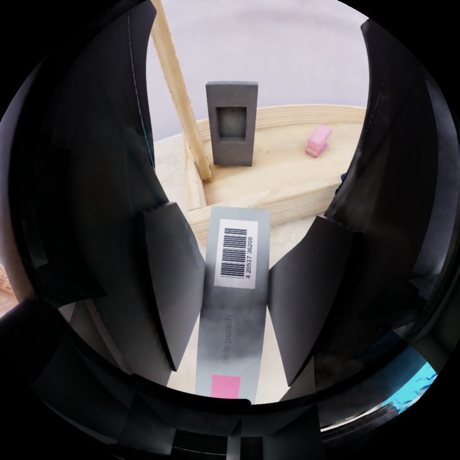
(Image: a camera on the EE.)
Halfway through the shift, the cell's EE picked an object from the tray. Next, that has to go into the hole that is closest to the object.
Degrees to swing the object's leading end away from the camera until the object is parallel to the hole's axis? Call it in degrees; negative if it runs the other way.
9
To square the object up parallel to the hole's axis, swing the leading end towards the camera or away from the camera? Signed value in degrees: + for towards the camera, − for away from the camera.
-9
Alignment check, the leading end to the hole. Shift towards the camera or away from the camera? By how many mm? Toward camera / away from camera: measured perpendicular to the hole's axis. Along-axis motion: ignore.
2.1 mm away
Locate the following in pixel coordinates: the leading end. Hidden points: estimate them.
(239, 223)
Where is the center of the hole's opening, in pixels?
(231, 125)
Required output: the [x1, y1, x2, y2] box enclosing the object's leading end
[211, 204, 270, 236]
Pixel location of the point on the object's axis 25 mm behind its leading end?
(236, 258)
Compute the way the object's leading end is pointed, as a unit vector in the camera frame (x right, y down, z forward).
[0.09, -0.94, 0.33]
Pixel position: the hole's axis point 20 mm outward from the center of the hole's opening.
(230, 132)
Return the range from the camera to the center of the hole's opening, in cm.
24.0 cm
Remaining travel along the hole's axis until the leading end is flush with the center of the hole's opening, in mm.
Hard to tell from this far: roughly 138 to 163 mm. A closer look would settle it.
